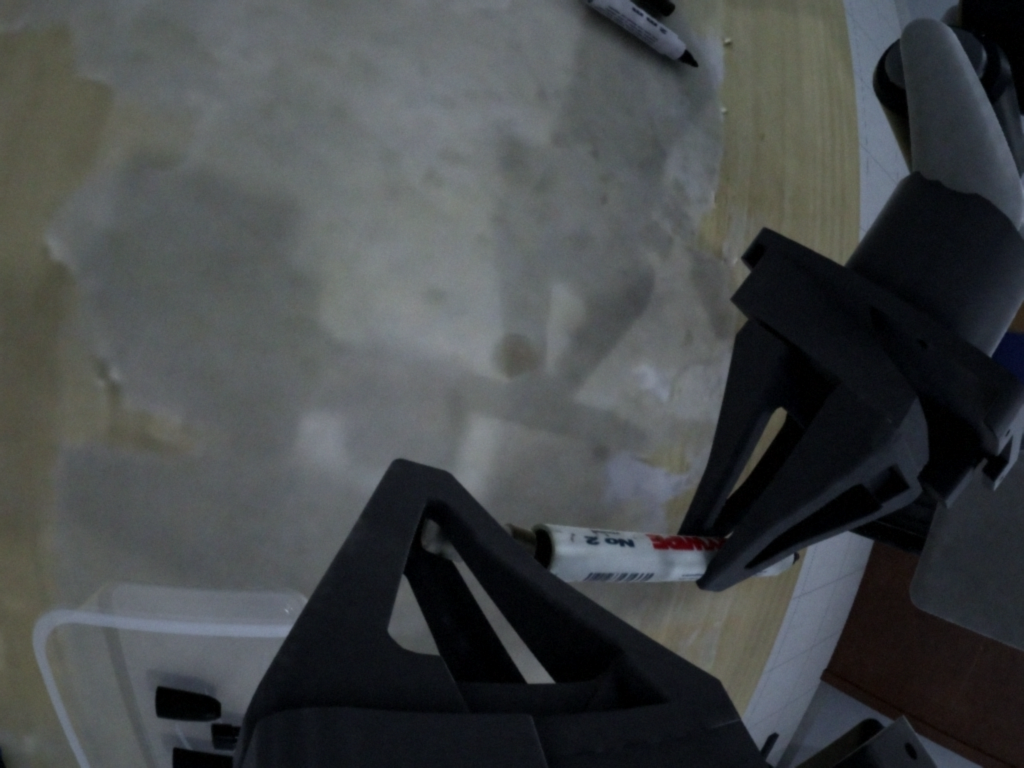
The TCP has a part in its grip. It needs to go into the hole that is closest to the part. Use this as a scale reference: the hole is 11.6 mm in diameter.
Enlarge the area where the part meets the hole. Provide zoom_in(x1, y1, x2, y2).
zoom_in(370, 450, 580, 660)
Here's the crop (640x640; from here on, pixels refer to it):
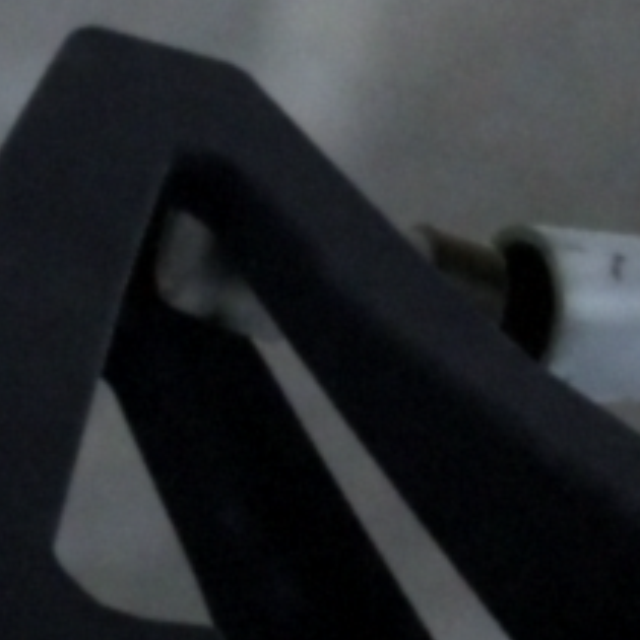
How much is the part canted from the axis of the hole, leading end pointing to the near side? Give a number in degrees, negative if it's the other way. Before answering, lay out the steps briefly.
If it were straight, the part would be seen about 58° from end-on
It's seen about 63° from end-on
Its back end leans 63 - 58 = 5° to the far side, so its leading end points to the near side
Answer: 5
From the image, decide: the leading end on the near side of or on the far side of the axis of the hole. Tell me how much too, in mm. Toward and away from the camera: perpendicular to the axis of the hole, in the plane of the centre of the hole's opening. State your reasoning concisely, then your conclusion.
Leading end at (470, 312), hole at (510, 311)
Gap along the axis ≈ 4.0 mm
Pushed straight in, it lands at (512, 315)
Its miss has a component of 2.6 px to the near side
Scale that way ≈ 6.84 px/mm
Offset = 2.6 / 6.84 = 0.4 mm
Answer: near side, 0.4 mm
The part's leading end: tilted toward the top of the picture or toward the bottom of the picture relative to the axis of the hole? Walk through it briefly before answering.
Leading end at (470, 312)
20 mm back along its center line: (242, 239)
If it were straight, that would be at (241, 290)
The difference has a component of 51.3 px toward the top of the picture
At about 13.24 px/mm, that's 51.3 / 13.24 = 3.9 mm
Its back end leans asin(3.9 / 20) = 11° that way, so its leading end points toward the bottom of the picture
Answer: down
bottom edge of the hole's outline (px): (504, 384)
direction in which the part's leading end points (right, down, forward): [0.86, 0.39, 0.31]
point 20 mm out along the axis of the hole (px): (288, 290)
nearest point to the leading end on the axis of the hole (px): (468, 307)
